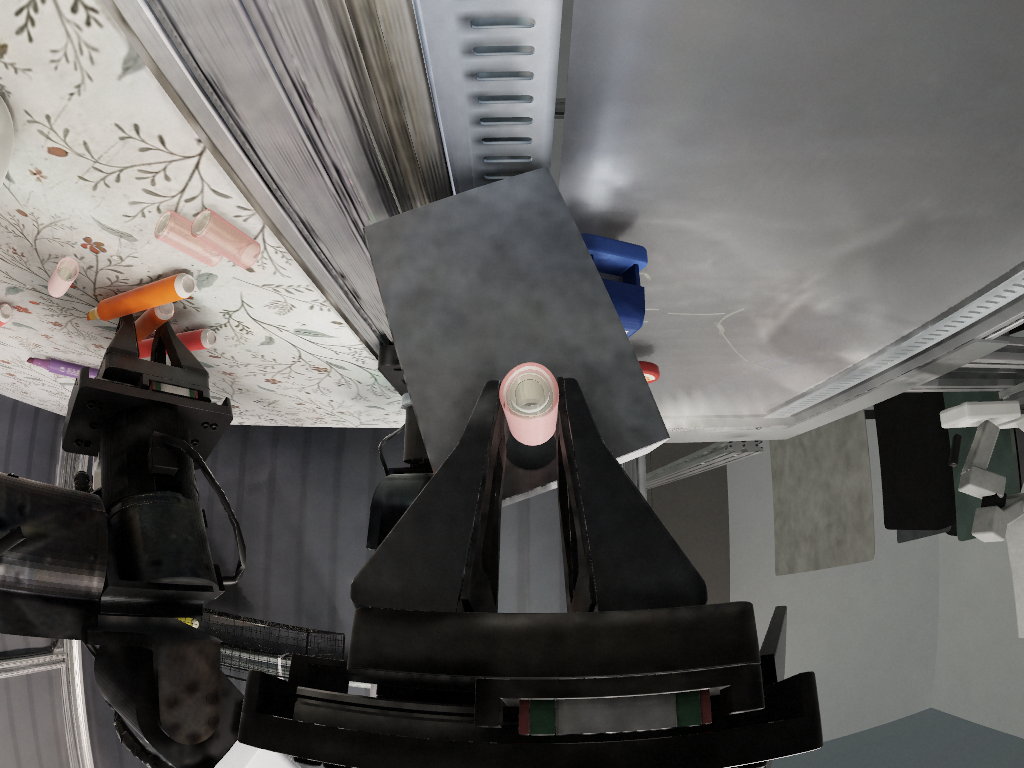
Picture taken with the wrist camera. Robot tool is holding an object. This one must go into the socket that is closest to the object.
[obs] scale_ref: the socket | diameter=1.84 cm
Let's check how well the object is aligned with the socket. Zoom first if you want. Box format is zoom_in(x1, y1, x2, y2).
zoom_in(450, 320, 610, 480)
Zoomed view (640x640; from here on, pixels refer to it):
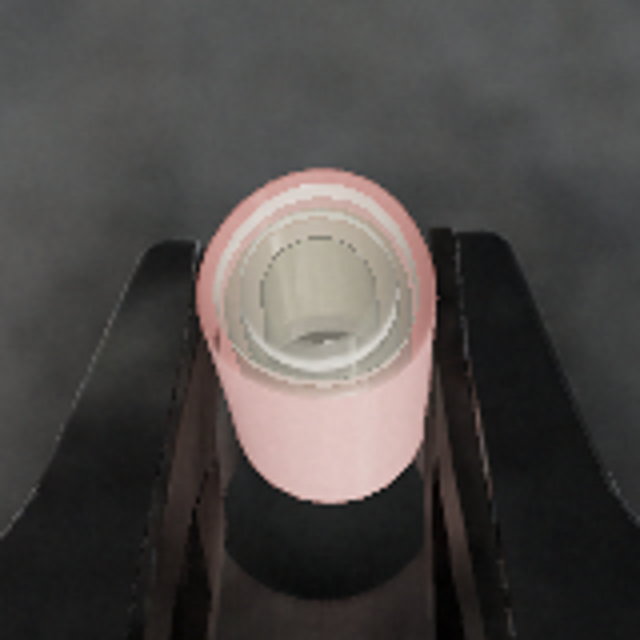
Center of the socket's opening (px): (322, 482)
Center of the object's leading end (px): (330, 407)
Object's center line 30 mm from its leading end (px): (319, 305)
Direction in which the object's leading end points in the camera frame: [0.06, 0.28, 0.96]
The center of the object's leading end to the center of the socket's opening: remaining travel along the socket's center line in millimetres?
Hard to tell when looking along the axis: about 0 to 11 mm. A side view would help.
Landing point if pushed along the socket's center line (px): (331, 411)
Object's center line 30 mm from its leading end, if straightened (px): (325, 316)
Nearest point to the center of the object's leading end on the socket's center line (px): (322, 478)
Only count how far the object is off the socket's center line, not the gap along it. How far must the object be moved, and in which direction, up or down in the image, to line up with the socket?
5.6 mm down
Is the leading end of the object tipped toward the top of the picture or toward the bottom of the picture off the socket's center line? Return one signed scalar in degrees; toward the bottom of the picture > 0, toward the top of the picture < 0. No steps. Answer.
1.4
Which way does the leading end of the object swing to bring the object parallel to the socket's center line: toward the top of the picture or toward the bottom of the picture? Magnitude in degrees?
Up, 1.4 degrees
